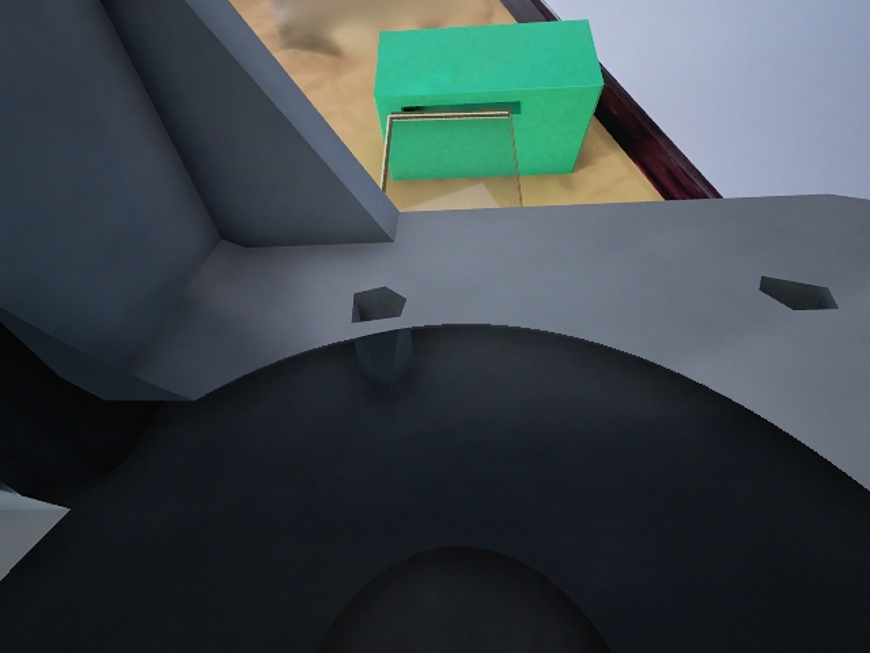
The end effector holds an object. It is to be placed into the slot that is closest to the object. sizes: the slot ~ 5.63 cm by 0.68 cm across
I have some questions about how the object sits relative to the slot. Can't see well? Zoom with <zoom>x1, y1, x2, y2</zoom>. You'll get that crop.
<zoom>300, 0, 630, 330</zoom>
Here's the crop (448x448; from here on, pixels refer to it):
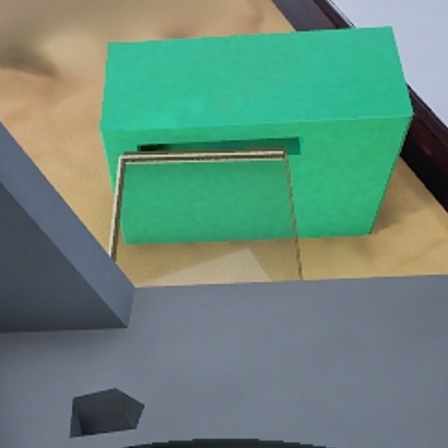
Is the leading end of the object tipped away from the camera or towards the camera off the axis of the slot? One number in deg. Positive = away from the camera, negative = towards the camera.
2.7
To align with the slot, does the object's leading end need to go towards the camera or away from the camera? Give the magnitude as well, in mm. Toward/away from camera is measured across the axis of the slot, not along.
Away, 13.1 mm
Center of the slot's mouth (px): (219, 149)
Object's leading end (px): (203, 151)
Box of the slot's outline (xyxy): [136, 136, 303, 162]
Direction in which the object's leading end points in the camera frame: [0.01, -0.90, 0.43]
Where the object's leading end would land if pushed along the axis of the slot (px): (202, 114)
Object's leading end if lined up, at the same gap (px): (220, 185)
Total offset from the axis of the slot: 14.1 mm
